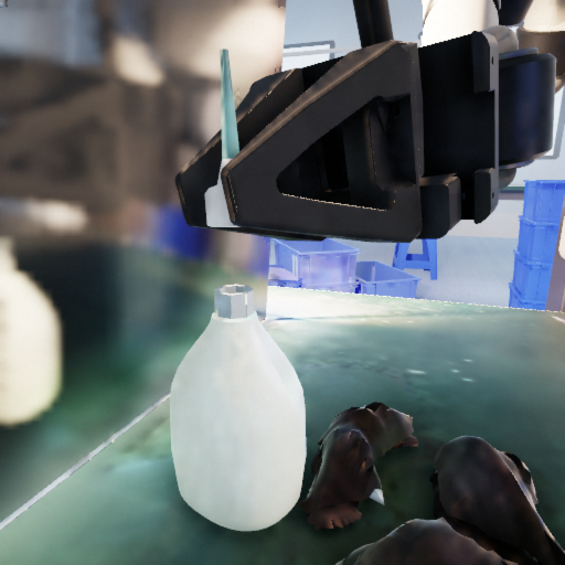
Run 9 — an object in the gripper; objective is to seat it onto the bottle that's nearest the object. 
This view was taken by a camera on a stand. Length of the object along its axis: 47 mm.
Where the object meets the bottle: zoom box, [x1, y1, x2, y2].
[120, 40, 400, 320]
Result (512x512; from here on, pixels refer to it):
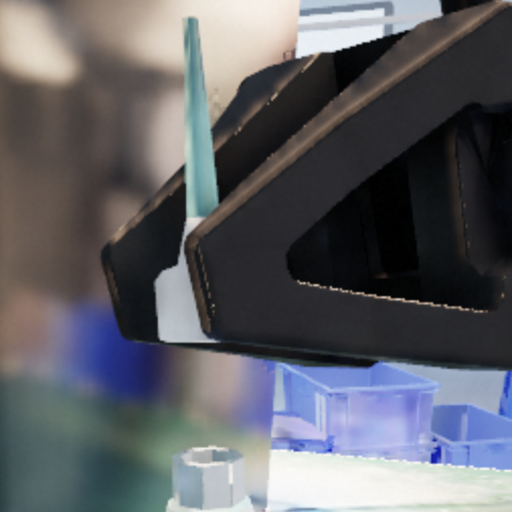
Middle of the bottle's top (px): (207, 456)
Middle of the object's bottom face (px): (211, 338)
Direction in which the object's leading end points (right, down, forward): [0.04, 0.98, 0.21]
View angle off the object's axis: 86 degrees
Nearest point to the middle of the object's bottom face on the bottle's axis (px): (204, 335)
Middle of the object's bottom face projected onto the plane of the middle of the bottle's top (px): (214, 463)
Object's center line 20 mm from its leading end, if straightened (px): (208, 207)

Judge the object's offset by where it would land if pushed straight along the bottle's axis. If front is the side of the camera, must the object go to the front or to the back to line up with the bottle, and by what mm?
To the back, 4.6 mm.

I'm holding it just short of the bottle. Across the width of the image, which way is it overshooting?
To the right.

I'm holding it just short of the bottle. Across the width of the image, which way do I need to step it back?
To the left.

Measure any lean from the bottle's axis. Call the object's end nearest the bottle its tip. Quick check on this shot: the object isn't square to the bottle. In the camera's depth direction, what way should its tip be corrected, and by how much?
Away from the camera, 3°

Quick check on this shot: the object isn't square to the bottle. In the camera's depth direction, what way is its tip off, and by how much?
Toward the camera, 3°
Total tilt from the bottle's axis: 4 degrees
